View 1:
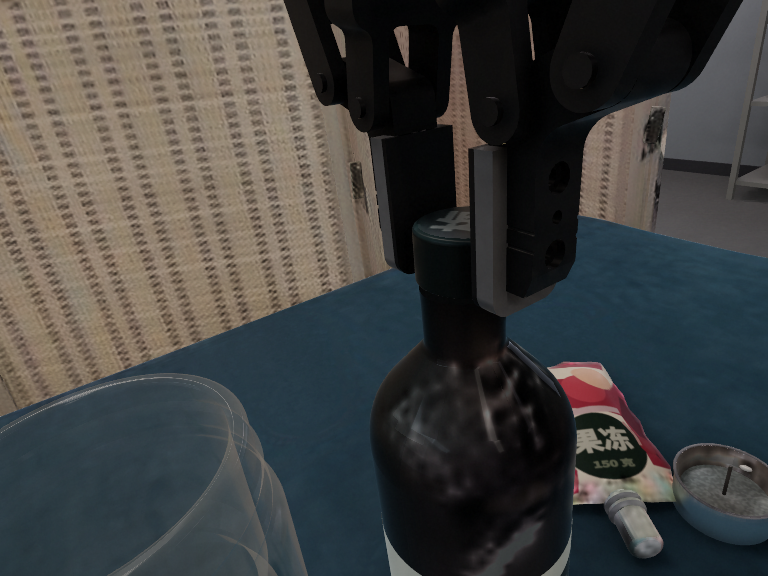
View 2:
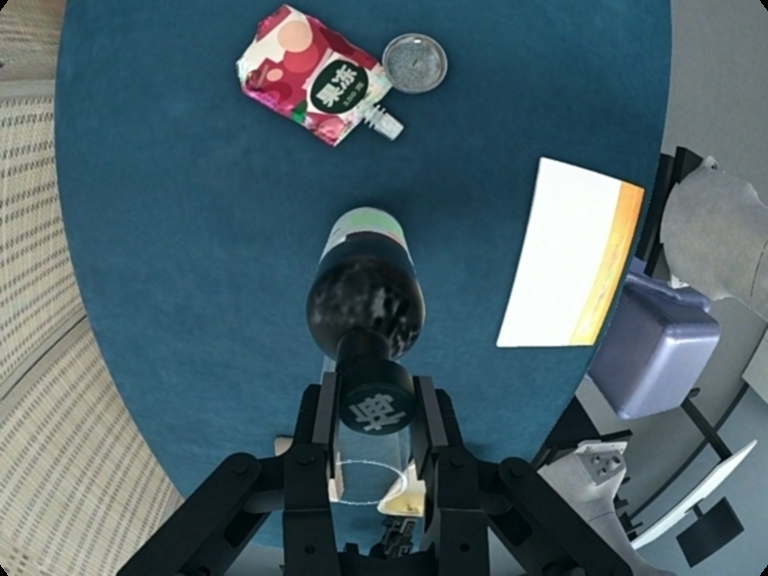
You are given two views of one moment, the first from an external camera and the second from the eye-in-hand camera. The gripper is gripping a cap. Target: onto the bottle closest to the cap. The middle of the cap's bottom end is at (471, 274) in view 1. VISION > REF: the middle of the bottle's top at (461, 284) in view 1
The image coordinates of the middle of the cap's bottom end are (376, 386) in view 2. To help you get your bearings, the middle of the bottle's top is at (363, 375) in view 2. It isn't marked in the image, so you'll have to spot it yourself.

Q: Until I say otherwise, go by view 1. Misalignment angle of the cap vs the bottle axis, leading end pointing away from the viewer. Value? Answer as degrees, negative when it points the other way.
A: -1.1

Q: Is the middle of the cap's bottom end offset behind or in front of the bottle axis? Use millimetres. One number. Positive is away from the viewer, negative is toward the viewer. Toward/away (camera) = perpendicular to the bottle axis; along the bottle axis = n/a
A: -4.7

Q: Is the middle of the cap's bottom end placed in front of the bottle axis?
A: Yes

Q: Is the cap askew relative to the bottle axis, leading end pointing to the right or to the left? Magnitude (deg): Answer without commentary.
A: Left, 1.1 degrees

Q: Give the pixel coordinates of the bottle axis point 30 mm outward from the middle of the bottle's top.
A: (455, 178)

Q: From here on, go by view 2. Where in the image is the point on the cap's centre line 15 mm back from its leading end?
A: (377, 413)

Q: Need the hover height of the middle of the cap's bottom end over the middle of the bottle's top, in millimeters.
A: 5.0 mm

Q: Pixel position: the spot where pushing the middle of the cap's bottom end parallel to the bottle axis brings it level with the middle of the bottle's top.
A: (376, 378)

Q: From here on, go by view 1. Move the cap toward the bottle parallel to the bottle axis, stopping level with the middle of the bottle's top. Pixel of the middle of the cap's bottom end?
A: (471, 291)

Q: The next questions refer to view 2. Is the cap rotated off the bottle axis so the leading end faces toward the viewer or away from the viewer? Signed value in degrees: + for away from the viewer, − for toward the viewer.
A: 1.6

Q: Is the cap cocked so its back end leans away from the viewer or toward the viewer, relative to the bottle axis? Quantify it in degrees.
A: Toward, 1.6 degrees
